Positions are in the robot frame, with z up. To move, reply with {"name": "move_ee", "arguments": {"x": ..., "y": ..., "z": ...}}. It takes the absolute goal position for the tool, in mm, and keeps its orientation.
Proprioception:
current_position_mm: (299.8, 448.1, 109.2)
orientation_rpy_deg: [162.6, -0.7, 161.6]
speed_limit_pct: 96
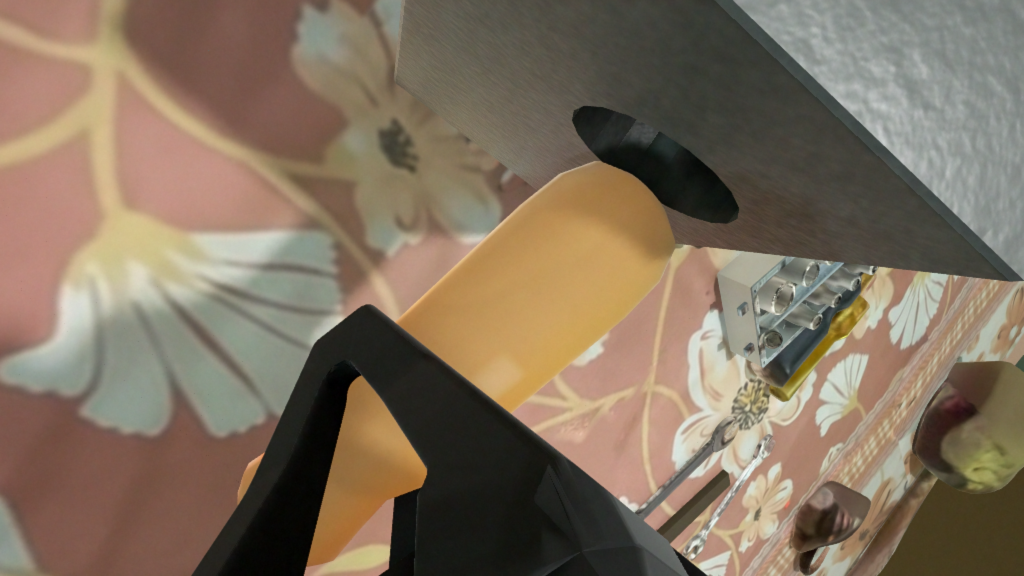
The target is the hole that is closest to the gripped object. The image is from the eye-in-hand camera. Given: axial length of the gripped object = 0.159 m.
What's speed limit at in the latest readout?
96%
